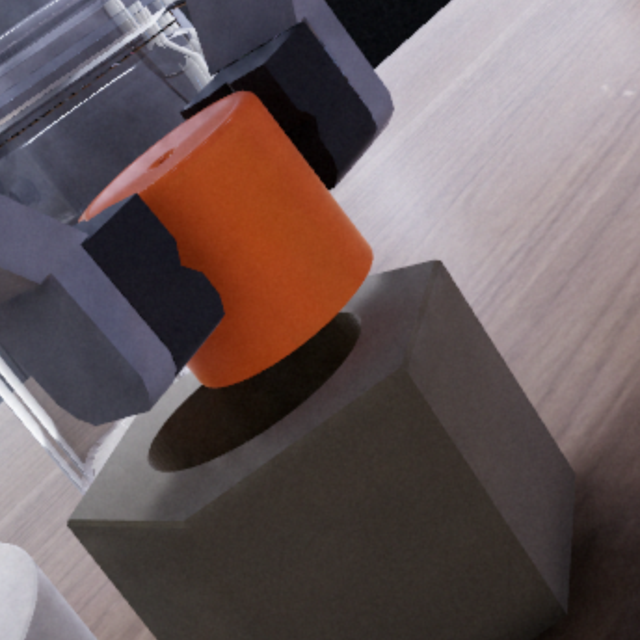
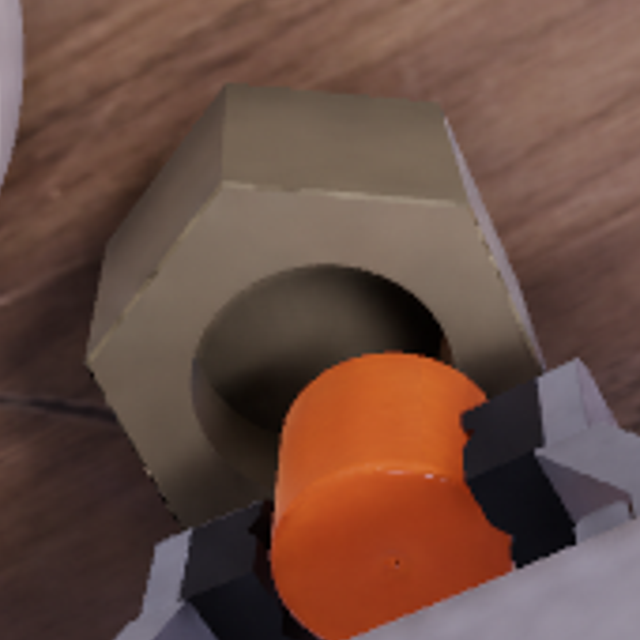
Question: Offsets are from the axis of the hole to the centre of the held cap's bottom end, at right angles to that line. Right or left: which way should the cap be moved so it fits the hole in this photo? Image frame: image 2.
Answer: left

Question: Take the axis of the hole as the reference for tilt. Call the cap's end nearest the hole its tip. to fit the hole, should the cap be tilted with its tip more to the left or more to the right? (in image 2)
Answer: left

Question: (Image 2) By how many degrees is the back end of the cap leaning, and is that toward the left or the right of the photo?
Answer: 4°, toward the left.

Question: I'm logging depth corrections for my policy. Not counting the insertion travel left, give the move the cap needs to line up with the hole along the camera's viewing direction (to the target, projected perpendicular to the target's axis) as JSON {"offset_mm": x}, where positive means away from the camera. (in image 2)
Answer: {"offset_mm": -6}

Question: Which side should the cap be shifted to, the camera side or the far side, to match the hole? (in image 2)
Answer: The camera side, 6 mm.
